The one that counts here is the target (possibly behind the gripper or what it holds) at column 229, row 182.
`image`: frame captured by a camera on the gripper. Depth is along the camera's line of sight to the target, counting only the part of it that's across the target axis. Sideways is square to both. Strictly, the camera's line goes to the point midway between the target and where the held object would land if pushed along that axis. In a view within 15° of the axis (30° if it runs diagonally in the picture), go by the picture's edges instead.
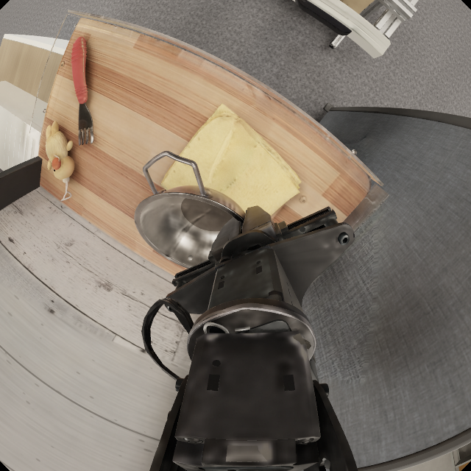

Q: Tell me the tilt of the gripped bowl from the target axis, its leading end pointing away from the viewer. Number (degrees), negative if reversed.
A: -21
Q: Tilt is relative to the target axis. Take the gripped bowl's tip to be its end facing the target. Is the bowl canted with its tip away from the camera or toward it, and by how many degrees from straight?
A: Tip toward the camera, 21°
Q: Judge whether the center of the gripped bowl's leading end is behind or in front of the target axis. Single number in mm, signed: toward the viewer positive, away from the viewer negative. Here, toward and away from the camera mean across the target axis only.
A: -16.4
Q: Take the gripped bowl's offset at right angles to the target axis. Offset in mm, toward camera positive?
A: -16.4 mm
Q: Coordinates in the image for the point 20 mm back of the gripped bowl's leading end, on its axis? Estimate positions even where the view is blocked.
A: (199, 231)
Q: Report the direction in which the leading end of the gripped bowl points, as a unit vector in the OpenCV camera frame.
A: [0.20, -0.78, 0.59]
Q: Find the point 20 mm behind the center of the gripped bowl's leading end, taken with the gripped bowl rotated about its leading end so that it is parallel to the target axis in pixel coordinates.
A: (200, 224)
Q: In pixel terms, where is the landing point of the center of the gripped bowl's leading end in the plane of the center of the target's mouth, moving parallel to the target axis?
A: (217, 193)
